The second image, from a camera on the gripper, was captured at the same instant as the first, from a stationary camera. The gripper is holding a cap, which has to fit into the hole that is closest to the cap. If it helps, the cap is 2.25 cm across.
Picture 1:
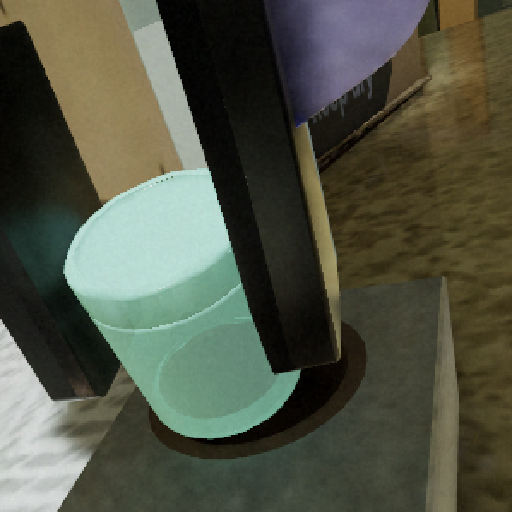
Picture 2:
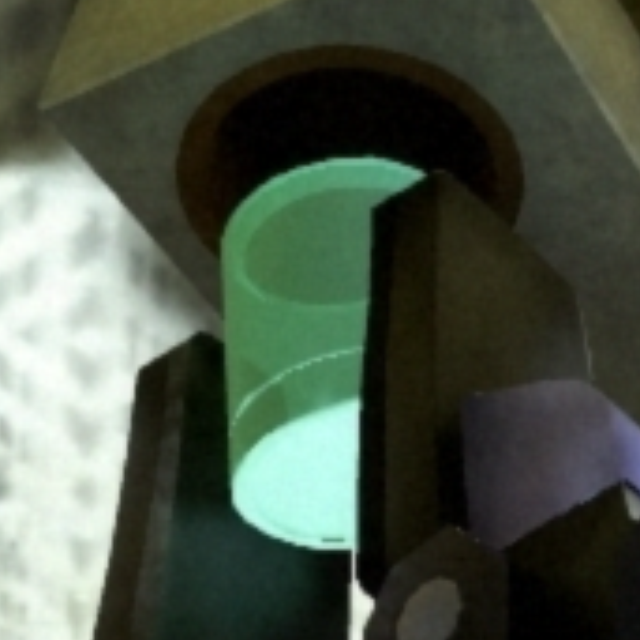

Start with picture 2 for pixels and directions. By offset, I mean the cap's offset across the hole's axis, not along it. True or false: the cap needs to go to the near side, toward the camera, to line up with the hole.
True

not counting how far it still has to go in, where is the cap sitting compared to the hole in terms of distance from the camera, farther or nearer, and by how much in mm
farther, 3.8 mm

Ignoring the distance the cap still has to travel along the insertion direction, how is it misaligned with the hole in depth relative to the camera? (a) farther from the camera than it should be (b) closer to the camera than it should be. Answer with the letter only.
a

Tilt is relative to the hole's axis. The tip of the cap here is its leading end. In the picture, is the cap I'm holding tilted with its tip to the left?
Yes

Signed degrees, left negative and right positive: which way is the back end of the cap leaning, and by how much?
+10.6°

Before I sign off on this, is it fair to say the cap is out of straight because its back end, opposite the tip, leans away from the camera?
Yes

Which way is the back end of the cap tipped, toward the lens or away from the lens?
Away from the lens
